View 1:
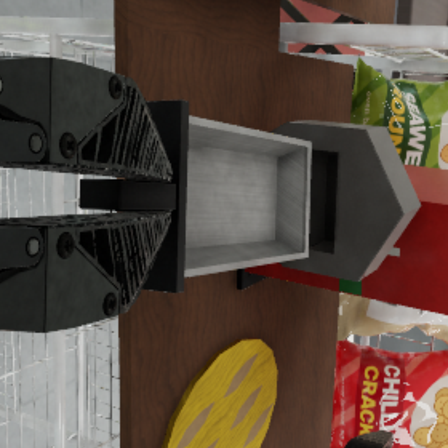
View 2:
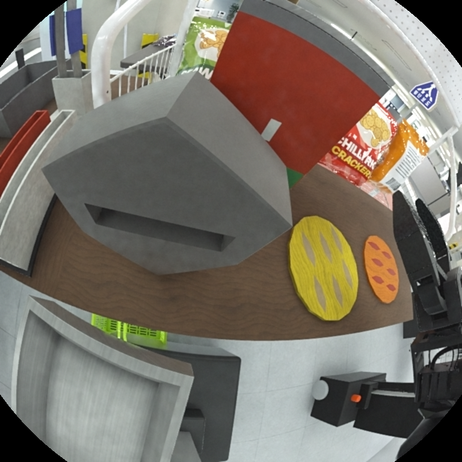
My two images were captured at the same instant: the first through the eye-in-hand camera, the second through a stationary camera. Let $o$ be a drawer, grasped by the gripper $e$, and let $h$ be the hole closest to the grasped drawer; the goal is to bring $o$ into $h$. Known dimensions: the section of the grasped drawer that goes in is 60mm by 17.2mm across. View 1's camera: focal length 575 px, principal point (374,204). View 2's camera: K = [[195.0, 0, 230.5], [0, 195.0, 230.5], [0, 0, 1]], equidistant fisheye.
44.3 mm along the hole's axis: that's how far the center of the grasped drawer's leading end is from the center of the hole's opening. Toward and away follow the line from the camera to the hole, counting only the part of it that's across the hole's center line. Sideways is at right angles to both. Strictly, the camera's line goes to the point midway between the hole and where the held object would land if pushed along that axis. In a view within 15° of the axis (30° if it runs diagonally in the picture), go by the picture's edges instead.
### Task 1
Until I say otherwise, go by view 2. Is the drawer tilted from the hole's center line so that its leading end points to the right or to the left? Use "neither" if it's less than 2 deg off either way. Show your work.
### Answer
Leading end at (105,337)
20 mm back along its center line: (92,387)
If it were straight, that would be at (102,390)
The difference has a component of 10.0 px to the left
At about 2.91 px/mm, that's 10.0 / 2.91 = 3.4 mm
Its back end leans asin(3.4 / 20) = 10° that way, so its leading end points to the right
Answer: Right
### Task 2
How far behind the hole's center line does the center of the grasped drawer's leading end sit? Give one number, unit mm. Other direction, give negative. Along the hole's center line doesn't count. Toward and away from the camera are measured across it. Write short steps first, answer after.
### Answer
View 2: leading end at (105,337), hole at (156,230)
View 1: leading end at (295,199), hole at (321,202)
Let g be the gap along the axis, d the offset away from view 2's camera, and s the offset to the right in view 2
s ≈ -11.4 mm
In view 2 it looks 38.2 mm out along the axis: 0.92 g + 0.38 d + 0.03 s = 38.2
In view 1 it looks -5.9 mm across the axis (down is positive): -0.57 d + 0.82 s = -5.9
Solving: g = 44.4 mm, d = -6.0 mm
Answer: -6.0
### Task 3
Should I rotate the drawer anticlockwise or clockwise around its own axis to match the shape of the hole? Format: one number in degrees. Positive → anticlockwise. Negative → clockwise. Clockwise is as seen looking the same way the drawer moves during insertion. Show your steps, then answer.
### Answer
Across its leading end, its midline runs from (41,298) to (192,369)
Matched to the hole, that would run from (37,296) to (191,367)
So it's rolled about 6° anticlockwise
Answer: -6
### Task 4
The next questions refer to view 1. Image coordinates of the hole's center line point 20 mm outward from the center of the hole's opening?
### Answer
(305,207)
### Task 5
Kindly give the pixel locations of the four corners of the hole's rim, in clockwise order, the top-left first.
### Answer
(309,149), (338,152), (333,254), (306,248)
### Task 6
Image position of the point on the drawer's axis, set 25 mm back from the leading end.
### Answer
(269,198)
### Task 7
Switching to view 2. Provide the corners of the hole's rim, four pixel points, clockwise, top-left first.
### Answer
(83,202), (236,237), (221,252), (96,224)
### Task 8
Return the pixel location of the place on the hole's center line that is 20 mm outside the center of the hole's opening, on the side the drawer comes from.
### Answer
(146,277)
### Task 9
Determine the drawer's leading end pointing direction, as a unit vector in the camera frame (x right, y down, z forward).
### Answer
[0.24, -0.85, 0.48]
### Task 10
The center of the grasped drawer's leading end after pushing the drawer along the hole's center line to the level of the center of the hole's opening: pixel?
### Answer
(131,215)
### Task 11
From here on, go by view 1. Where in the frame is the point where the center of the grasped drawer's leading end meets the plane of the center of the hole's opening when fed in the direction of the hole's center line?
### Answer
(334,187)
